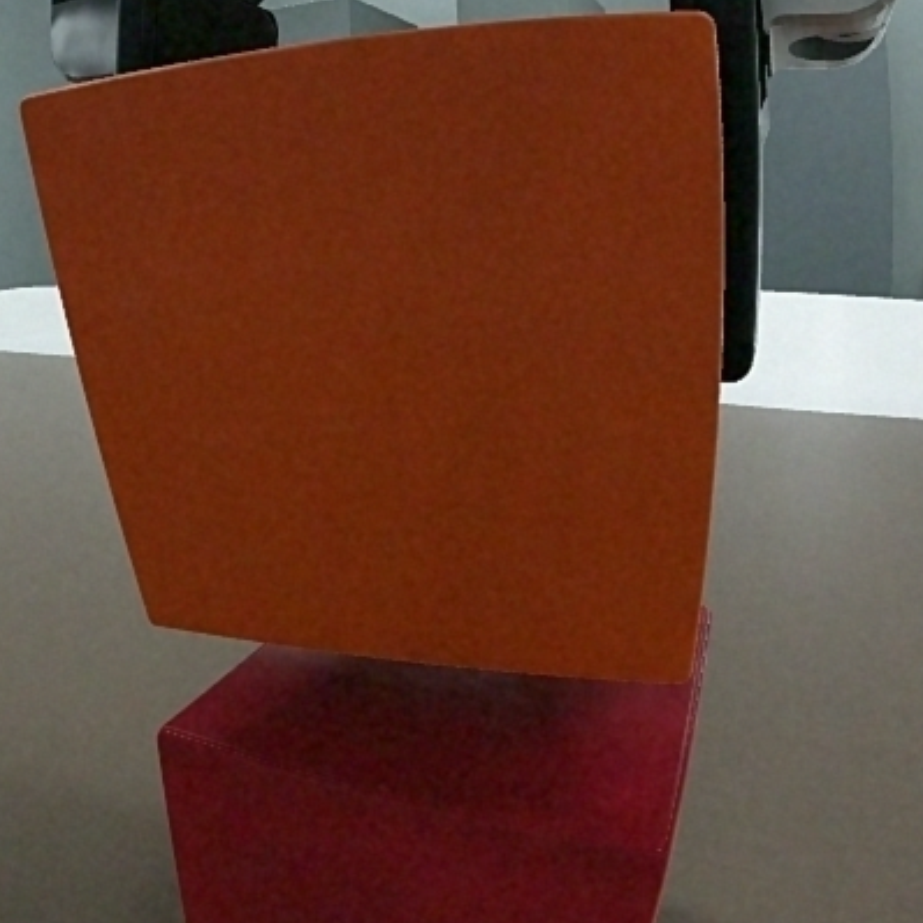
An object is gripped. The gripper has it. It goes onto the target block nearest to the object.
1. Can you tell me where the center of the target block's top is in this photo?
(473, 665)
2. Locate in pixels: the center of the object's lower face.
(458, 512)
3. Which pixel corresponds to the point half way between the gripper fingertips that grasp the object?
(425, 379)
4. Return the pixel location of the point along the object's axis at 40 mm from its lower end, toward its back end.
(421, 130)
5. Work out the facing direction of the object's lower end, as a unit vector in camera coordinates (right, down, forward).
[0.14, 0.91, 0.39]
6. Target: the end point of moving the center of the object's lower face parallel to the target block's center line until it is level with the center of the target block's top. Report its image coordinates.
(456, 637)
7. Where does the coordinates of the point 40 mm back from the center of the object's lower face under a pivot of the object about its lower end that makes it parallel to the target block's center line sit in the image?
(453, 128)
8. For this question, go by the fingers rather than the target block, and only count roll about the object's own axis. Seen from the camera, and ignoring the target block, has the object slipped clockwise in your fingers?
No
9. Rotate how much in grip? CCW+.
-8°
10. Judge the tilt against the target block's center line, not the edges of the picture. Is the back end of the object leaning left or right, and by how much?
Left, 4°
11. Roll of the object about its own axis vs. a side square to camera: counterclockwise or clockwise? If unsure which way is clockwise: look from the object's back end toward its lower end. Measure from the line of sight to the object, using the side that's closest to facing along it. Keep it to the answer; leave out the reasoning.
clockwise
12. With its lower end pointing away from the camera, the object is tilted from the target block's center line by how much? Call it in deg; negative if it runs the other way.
13
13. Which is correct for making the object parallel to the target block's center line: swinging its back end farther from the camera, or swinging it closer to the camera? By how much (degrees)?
farther, 13 deg
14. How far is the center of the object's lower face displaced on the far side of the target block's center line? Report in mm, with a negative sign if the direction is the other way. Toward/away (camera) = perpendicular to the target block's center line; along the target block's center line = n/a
6.5
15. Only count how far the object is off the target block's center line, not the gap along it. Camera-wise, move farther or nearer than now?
Nearer
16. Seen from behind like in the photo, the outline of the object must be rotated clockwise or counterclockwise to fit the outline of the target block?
clockwise
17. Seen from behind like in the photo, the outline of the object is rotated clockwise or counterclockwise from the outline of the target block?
counterclockwise
